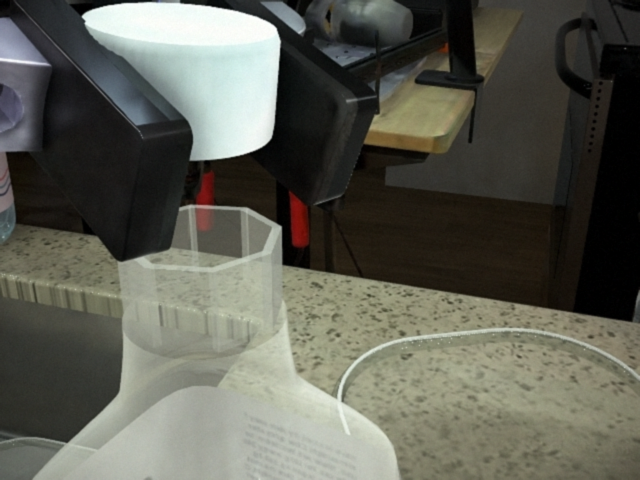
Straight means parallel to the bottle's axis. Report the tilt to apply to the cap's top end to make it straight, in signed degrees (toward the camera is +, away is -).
-3°
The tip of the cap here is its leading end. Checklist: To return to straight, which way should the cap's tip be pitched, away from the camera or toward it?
The tip should be pitched 3° toward the camera.
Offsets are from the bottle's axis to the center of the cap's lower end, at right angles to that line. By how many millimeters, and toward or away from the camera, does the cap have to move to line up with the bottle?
15.3 mm toward the camera.
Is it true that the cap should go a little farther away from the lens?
No
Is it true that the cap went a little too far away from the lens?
Yes
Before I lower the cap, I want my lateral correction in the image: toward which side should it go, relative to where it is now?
The right.
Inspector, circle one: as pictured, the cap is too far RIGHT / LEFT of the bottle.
Left
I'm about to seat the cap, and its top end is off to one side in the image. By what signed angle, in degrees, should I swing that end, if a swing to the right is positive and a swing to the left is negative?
-5°
